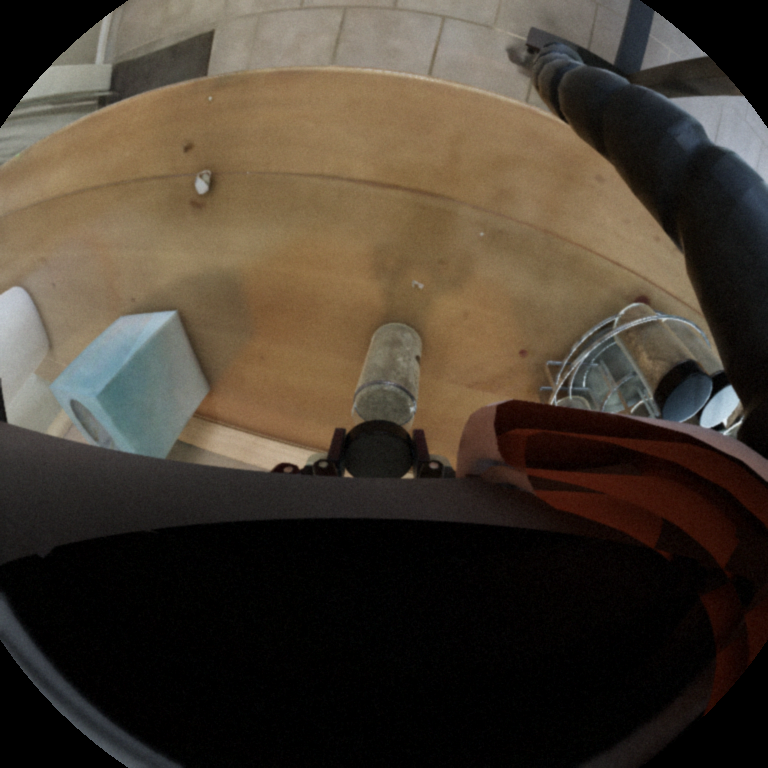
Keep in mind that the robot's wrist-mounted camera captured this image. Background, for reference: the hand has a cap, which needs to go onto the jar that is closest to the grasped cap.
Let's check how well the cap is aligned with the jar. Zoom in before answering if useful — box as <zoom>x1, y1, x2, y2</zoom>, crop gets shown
<zoom>310, 360, 460, 510</zoom>
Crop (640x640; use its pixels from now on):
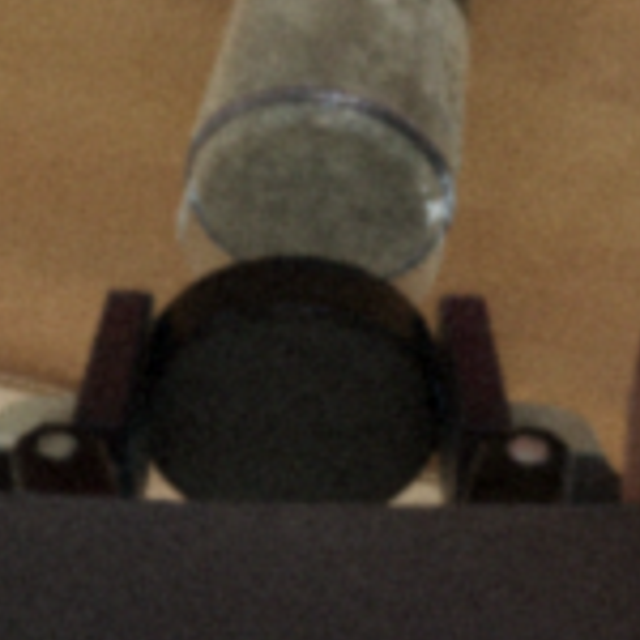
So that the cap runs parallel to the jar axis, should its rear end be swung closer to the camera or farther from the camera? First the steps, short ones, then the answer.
Leading end at (290,372)
10 mm back along its center line: (290,417)
If it were straight, that would be at (279,425)
The difference has a component of 8.6 px closer to the camera
At about 3.93 px/mm, that's 8.6 / 3.93 = 2.2 mm
Its rear end leans asin(2.2 / 10) = 13° that way, so its leading end points farther from the camera
Answer: Farther
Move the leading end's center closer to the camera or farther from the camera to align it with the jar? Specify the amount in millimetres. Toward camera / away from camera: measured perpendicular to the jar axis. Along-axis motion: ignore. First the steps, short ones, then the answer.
Leading end at (290,372), jar at (307,248)
Gap along the axis ≈ 13.9 mm
Pushed straight on, it lands at (303,303)
Its miss has a component of 54.7 px farther from the camera
Scale that way ≈ 4.27 px/mm
Offset = 54.7 / 4.27 = 12.8 mm
Answer: 12.8 mm closer
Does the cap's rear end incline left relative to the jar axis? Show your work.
Leading end at (290,372)
10 mm back along its center line: (290,417)
If it were straight, that would be at (279,425)
The difference has a component of 9.1 px right
At about 6.87 px/mm, that's 9.1 / 6.87 = 1.3 mm
Its rear end leans asin(1.3 / 10) = 7° that way, so its leading end points left
Answer: No
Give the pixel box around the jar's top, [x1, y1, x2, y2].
[177, 150, 440, 333]
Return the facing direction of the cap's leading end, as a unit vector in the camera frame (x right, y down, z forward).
[-0.02, -0.49, 0.87]
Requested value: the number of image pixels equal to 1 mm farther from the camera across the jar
4.5
